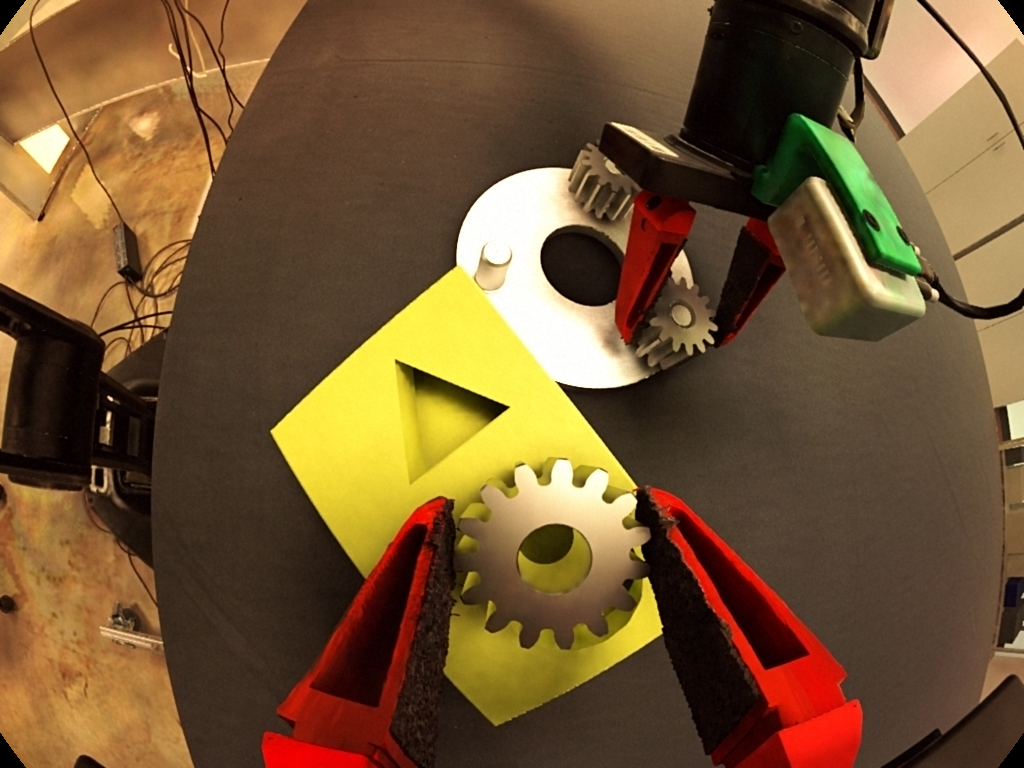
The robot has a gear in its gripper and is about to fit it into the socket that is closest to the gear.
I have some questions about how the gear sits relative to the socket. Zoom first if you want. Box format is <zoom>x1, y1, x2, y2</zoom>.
<zoom>410, 300, 800, 690</zoom>
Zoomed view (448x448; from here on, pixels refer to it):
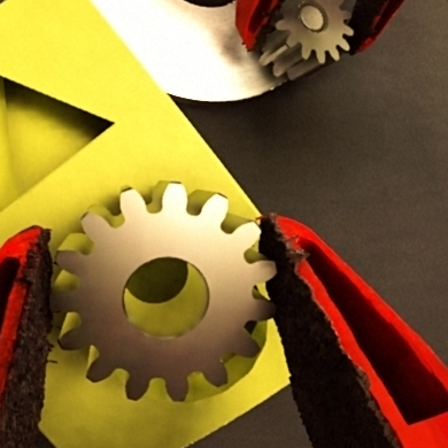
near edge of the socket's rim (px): [188, 247]
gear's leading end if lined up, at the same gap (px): [181, 341]
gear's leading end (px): [155, 271]
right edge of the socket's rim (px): [268, 332]
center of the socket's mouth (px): [181, 330]
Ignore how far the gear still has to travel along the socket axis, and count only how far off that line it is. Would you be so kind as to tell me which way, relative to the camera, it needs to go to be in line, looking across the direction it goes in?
Away from the camera
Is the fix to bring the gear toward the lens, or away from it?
Away from the lens, 17.2 mm.
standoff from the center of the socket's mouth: 7.1 mm
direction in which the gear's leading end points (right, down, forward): [0.00, 0.16, 0.99]
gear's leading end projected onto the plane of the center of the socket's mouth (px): [156, 264]
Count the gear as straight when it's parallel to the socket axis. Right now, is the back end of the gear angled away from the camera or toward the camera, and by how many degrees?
Toward the camera, 5 degrees
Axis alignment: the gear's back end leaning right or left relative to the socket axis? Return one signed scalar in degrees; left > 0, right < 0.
-7
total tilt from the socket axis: 9°
